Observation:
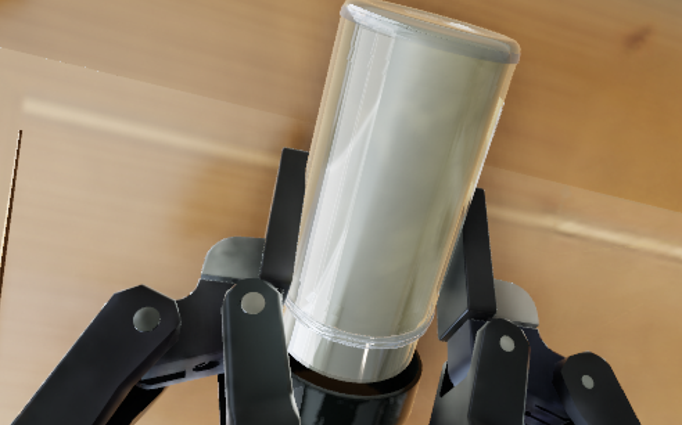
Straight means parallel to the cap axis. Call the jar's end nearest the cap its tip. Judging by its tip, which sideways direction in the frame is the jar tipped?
Left
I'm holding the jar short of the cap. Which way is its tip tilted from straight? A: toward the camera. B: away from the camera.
B
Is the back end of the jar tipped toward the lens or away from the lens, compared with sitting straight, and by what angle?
Toward the lens, 8°
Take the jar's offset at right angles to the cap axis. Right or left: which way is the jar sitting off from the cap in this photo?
left
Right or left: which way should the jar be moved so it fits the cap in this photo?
right
